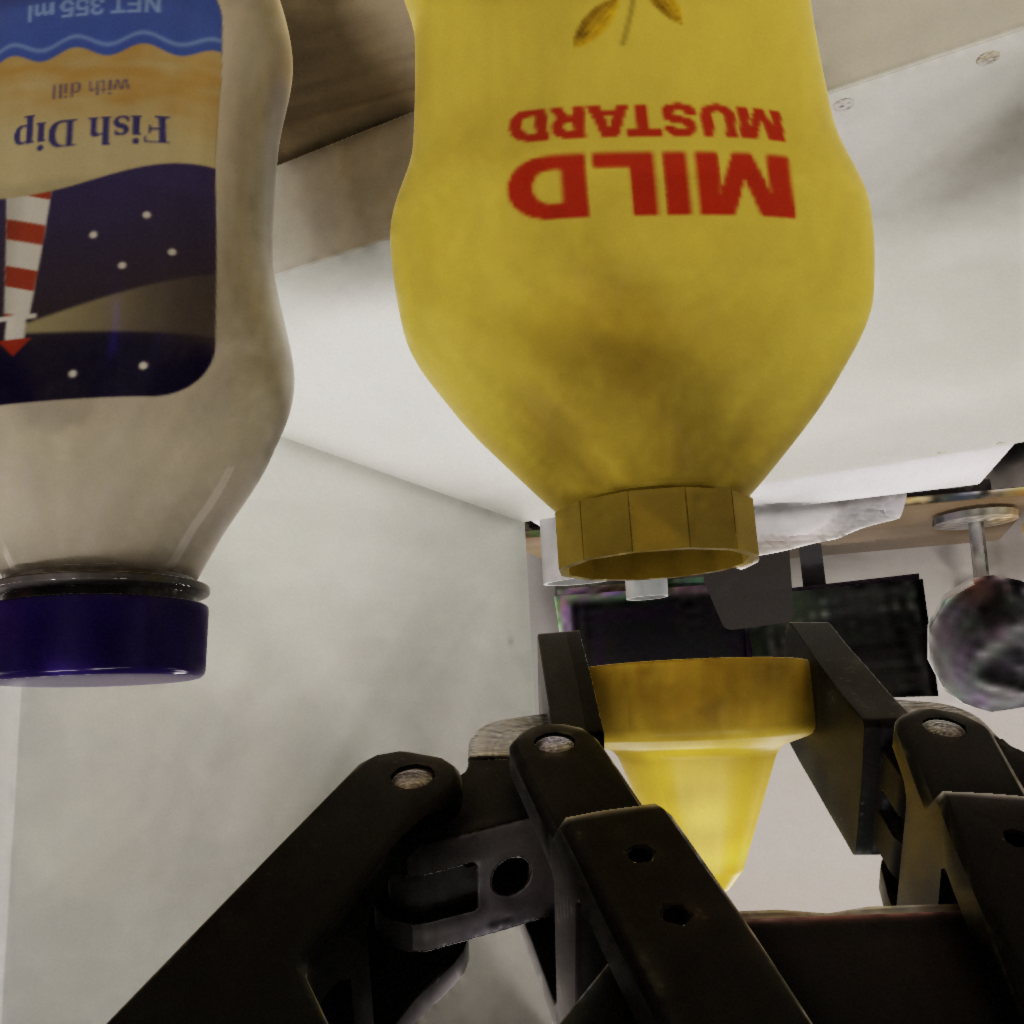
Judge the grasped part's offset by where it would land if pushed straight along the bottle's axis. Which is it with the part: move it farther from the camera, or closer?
Move it closer to the camera, 7.8 mm.
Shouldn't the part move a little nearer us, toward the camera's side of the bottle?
Yes
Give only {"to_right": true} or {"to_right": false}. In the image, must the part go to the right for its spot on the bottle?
{"to_right": false}
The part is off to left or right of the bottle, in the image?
Right
